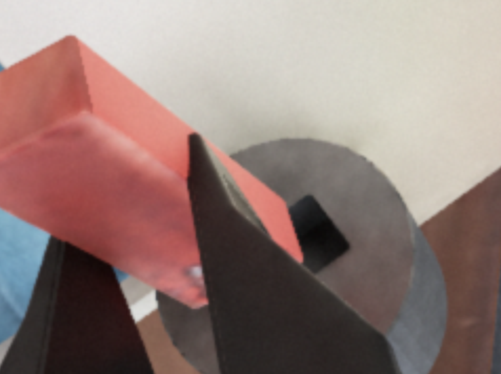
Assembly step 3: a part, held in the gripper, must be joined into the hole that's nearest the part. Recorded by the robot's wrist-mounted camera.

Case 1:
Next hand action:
Swing the part's tail end 5.0° right and 5.4° up in the image, pivoting on its leading end. Roll it 16.6° counterclockwise, as seen from its tail end. Shift the part 6.6 mm right and 0.7 mm up in the image. Then slide it straight in.
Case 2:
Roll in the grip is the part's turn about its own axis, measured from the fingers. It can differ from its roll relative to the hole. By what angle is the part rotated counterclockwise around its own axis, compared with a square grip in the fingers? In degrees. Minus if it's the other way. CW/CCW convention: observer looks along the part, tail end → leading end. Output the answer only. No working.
-5.0
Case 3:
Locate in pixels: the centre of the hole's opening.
[277, 257]
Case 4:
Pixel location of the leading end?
[239, 255]
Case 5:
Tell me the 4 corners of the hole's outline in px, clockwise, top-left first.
[207, 267], [310, 192], [352, 247], [243, 325]
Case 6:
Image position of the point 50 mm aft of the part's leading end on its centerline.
[123, 180]
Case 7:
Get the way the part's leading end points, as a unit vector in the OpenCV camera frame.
[0.51, 0.43, 0.75]
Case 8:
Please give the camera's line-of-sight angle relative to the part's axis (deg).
29.5°
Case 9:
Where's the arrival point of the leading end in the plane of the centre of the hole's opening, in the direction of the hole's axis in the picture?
[249, 265]
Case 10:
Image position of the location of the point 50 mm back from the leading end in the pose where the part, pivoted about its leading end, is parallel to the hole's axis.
[144, 152]
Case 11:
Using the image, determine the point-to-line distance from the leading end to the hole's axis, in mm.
6.6 mm
